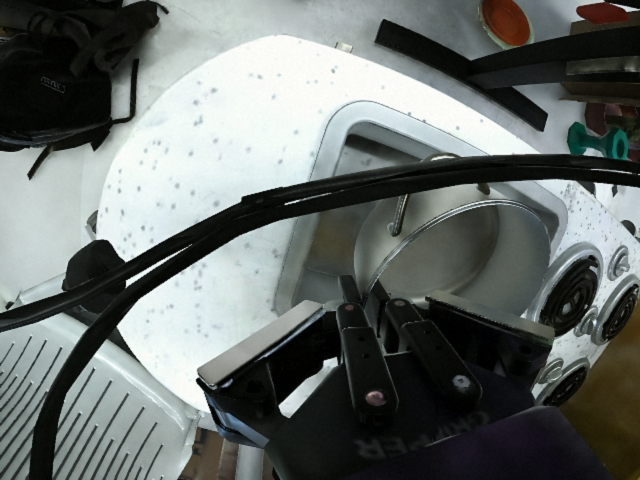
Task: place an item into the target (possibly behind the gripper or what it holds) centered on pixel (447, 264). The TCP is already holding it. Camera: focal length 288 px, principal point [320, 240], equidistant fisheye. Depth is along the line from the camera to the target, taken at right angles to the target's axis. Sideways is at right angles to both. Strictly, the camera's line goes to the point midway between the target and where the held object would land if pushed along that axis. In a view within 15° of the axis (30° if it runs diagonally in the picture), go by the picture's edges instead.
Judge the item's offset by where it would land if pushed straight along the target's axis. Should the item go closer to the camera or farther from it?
Farther
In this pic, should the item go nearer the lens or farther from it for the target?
Farther
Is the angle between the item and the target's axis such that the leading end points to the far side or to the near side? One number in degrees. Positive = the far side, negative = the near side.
-8
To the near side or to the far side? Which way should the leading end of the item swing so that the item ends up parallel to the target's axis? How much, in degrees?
far side, 8°
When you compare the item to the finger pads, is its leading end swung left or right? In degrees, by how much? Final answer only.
0°
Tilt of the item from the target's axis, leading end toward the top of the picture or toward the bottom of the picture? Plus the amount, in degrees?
up, 7°
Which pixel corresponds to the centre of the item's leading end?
[429, 243]
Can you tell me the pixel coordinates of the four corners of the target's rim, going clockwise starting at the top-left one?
[352, 116], [562, 218], [489, 348], [287, 314]
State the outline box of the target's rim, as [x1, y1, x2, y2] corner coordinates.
[287, 116, 562, 348]
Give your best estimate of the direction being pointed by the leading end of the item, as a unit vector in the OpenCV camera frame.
[-0.07, -0.54, 0.84]
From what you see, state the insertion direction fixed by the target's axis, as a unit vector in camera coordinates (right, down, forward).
[-0.05, -0.38, 0.92]
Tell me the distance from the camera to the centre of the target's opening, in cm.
24.4 cm
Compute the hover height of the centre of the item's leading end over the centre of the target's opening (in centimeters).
0.87 cm
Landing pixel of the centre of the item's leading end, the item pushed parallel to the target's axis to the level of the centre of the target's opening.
[425, 239]
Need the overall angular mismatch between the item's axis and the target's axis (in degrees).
10°
